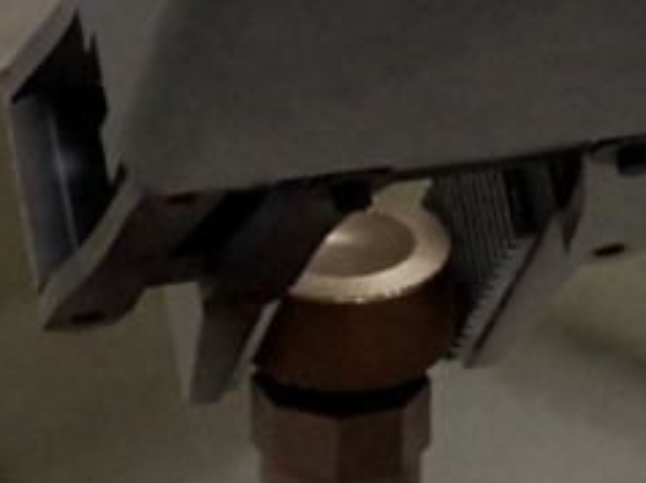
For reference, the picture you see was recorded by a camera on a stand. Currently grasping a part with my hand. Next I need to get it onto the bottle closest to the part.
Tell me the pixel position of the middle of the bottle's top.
(340, 377)
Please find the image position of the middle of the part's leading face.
(345, 337)
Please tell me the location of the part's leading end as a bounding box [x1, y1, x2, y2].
[236, 283, 453, 393]
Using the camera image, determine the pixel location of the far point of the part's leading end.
(345, 282)
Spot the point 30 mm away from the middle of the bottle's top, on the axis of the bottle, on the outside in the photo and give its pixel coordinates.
(341, 174)
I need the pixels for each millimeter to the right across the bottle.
7.5
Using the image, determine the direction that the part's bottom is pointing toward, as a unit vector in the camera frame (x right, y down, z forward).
[0.01, 0.86, 0.50]
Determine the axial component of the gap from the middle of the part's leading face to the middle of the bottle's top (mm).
3.4
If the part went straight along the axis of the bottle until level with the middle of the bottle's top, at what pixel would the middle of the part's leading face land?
(344, 359)
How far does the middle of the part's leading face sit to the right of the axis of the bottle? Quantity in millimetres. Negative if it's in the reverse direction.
0.6
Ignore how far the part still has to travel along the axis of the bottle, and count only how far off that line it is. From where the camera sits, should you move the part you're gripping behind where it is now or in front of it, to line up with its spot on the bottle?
In front
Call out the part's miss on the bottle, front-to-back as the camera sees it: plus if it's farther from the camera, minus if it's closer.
+5.1 mm
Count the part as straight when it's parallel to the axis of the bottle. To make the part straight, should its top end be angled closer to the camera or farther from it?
It should be angled farther from the camera.
